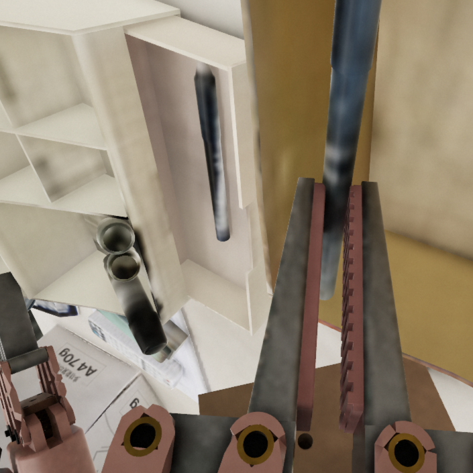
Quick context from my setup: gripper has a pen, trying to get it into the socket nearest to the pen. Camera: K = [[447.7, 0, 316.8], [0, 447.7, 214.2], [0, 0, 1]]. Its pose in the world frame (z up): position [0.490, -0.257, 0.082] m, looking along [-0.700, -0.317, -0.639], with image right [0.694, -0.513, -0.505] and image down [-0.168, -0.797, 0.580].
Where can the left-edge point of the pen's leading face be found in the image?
[313, 290]

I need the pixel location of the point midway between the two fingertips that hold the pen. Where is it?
[335, 211]

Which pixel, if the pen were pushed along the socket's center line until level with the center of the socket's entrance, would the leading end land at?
[306, 424]

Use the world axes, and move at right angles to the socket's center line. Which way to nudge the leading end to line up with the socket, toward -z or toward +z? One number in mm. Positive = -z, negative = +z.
-8.1

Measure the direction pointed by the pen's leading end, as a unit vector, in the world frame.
[-0.68, -0.72, -0.10]

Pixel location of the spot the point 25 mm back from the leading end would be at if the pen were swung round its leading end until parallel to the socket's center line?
[329, 247]

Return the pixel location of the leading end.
[323, 292]

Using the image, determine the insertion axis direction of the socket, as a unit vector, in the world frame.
[-0.65, -0.76, 0.00]

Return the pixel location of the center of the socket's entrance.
[305, 441]

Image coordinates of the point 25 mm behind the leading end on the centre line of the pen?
[328, 253]

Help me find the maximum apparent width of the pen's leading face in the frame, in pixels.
21

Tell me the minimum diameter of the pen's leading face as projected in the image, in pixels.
19

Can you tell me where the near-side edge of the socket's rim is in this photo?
[304, 449]

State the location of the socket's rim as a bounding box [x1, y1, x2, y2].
[297, 433, 312, 449]

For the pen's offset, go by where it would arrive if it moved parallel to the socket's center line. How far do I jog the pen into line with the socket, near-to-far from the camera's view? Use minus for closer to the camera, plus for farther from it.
-9.0 mm

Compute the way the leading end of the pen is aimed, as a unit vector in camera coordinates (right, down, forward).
[-0.05, 0.63, 0.77]

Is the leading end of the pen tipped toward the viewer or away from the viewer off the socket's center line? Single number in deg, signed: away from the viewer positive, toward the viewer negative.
6

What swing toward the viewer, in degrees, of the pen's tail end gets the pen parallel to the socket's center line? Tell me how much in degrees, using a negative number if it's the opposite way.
-6

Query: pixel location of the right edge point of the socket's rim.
[312, 442]
